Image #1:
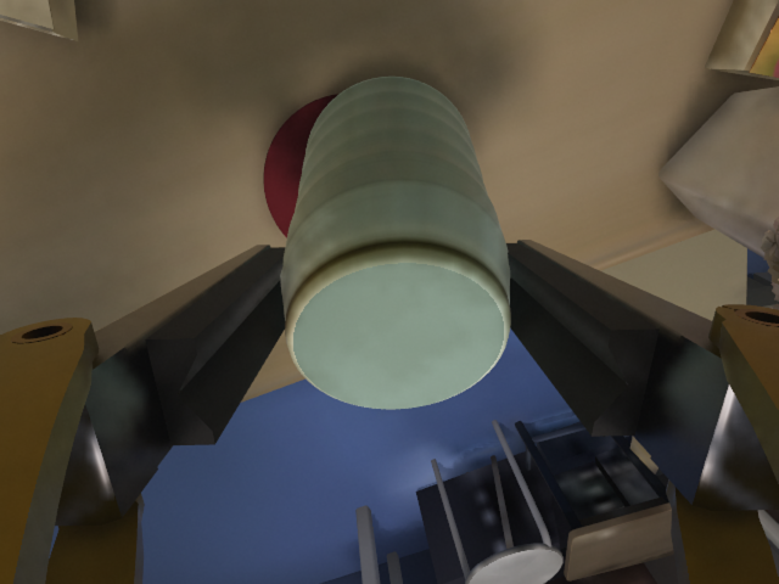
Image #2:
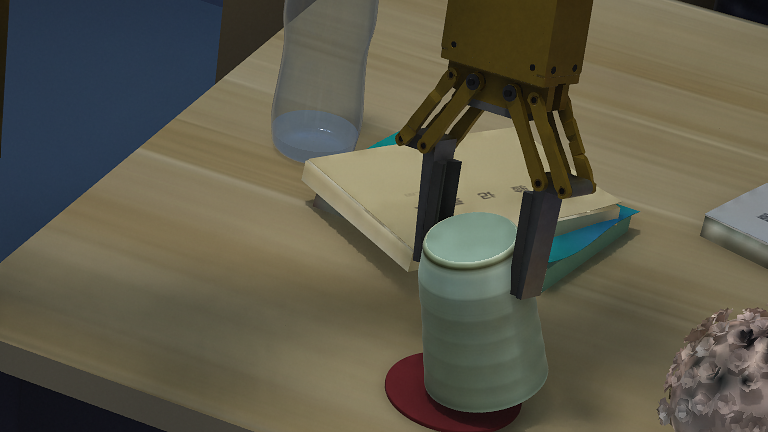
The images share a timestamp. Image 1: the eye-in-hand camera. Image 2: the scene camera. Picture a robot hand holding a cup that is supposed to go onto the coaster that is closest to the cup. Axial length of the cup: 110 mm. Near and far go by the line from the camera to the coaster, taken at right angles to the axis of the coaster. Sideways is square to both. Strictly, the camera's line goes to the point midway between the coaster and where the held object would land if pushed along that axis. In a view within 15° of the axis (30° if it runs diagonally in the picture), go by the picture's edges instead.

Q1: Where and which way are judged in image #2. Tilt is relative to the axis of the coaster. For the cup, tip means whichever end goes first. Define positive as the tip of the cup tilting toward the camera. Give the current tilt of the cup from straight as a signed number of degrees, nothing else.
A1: -4

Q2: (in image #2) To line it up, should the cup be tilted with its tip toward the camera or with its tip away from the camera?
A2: Tilt it 4° with its tip toward the camera.

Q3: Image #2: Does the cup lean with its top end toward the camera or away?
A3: toward

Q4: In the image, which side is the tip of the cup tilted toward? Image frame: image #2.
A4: Right

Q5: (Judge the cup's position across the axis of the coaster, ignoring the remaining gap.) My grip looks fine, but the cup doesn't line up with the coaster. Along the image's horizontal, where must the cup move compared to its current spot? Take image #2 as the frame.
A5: To the left of it.

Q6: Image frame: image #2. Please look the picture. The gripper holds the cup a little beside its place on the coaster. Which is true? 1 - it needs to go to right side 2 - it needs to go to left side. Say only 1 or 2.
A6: 2
